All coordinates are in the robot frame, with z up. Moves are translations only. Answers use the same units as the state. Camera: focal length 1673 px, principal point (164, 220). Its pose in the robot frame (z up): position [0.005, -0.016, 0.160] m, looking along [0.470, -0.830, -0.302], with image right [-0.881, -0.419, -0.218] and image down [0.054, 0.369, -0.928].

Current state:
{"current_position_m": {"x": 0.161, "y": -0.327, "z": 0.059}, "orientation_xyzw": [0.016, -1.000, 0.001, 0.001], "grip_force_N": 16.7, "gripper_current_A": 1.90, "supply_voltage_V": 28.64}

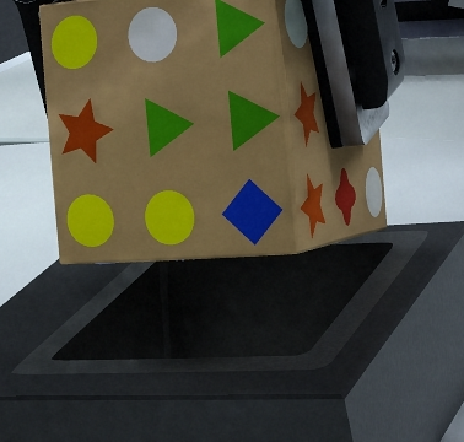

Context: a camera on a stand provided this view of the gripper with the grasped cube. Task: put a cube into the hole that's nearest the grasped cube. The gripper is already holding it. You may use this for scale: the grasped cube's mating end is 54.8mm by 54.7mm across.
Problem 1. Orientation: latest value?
[0.016, -1.000, 0.001, 0.001]
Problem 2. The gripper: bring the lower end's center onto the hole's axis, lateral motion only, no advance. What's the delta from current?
{"x": 0.002, "y": 0.002, "z": 0.000}
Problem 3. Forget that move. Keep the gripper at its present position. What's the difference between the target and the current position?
{"x": 0.000, "y": 0.000, "z": 0.000}
